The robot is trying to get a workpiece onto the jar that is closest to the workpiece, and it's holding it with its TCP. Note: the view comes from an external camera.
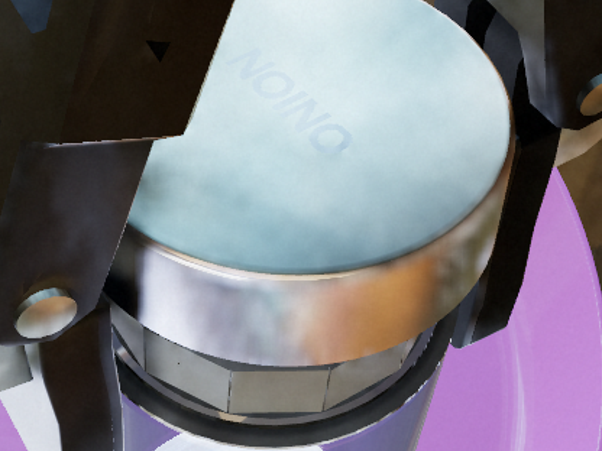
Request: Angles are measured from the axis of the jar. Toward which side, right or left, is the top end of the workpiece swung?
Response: left
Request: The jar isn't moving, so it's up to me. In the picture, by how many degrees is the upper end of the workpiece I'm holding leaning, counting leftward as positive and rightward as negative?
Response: 2.4°
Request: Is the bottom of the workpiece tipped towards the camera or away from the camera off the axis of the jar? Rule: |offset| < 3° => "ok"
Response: towards
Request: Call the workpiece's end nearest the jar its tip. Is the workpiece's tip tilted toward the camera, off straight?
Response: Yes.
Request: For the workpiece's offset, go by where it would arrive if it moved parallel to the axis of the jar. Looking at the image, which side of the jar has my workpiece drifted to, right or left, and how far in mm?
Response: Right, 0.8 mm
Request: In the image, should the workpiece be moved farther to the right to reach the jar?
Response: No
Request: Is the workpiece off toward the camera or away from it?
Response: toward
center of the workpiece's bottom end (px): x=285, y=194
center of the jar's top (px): x=274, y=219
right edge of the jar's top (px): x=449, y=239
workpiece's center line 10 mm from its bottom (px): x=289, y=123
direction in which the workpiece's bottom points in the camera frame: [-0.09, 0.66, 0.74]
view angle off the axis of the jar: 35.1°
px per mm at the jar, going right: 9.5
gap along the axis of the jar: 6.5 mm
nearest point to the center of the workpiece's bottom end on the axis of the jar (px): x=278, y=182
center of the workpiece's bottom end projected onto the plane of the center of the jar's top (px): x=281, y=230
